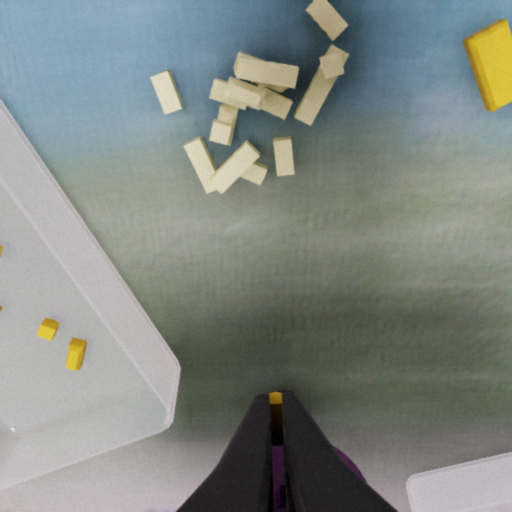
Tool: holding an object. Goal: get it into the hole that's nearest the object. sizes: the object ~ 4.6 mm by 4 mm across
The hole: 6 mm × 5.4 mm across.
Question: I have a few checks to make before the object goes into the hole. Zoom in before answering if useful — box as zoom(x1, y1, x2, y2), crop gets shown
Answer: zoom(170, 352, 330, 512)
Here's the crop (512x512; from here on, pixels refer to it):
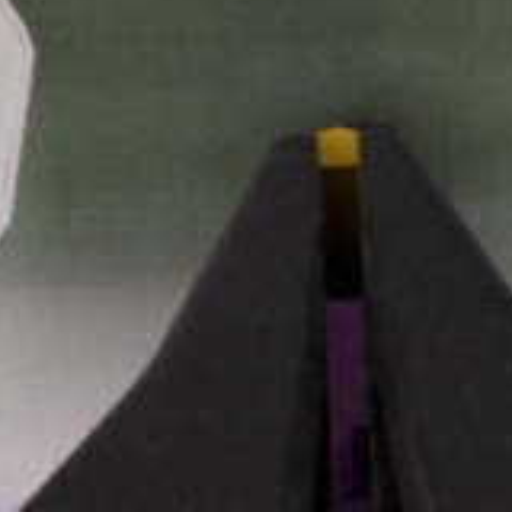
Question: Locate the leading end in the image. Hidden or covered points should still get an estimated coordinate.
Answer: (342, 274)
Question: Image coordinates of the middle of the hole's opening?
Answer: (376, 462)
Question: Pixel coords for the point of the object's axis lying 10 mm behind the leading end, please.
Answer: (338, 166)
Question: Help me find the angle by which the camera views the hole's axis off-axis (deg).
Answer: 37
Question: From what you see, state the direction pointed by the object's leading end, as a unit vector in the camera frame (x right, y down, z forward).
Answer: [0.05, 0.90, 0.42]
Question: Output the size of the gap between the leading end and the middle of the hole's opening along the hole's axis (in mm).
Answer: 13.1
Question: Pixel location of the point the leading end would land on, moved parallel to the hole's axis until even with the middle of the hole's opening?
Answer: (348, 402)
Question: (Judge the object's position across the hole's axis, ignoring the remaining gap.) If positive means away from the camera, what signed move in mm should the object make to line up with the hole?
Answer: -5.1 mm
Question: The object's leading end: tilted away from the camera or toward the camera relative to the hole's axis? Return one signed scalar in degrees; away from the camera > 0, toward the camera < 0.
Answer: -1
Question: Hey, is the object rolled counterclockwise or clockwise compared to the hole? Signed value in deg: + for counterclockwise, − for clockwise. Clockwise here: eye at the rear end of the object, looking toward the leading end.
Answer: 0
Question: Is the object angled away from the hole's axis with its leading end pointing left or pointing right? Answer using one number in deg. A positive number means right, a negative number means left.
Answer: 0
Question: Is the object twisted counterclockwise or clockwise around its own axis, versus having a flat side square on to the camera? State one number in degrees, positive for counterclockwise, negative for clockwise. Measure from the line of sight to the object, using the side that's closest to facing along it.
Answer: 0
